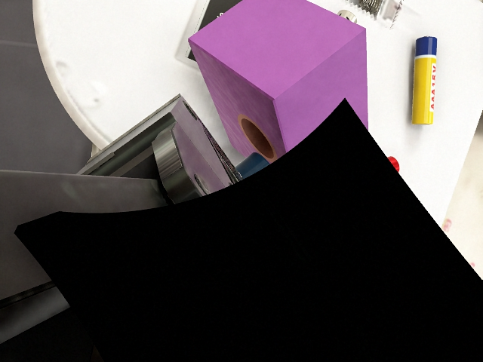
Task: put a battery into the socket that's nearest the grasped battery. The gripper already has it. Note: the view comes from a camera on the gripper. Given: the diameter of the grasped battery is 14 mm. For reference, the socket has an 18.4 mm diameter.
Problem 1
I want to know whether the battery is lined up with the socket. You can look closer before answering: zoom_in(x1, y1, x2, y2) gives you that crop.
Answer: zoom_in(230, 60, 390, 220)
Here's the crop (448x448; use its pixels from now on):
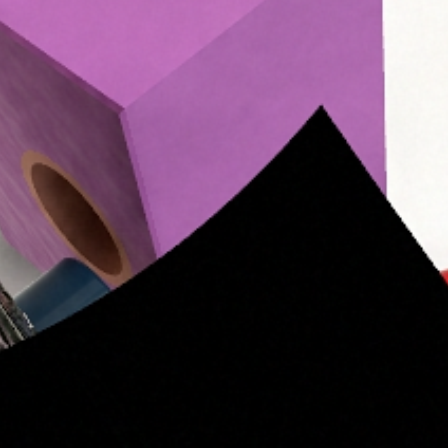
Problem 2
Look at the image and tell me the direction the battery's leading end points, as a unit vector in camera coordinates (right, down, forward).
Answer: [0.77, -0.60, 0.20]
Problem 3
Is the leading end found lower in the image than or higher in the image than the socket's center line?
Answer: Lower
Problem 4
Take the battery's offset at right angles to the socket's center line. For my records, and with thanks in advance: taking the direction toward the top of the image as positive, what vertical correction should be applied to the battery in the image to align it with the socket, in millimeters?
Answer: +10 mm
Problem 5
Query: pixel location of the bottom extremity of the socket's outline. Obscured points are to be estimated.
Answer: (119, 274)
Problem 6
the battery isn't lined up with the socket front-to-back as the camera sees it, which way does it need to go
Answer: back, away from the camera
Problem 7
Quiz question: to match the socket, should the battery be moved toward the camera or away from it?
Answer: Away from it
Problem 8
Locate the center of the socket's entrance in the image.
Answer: (75, 220)
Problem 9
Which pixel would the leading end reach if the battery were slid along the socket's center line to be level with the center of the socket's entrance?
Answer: (137, 270)
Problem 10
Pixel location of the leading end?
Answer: (102, 298)
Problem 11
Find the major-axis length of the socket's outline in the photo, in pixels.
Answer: 140
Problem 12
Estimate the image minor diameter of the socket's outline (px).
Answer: 40
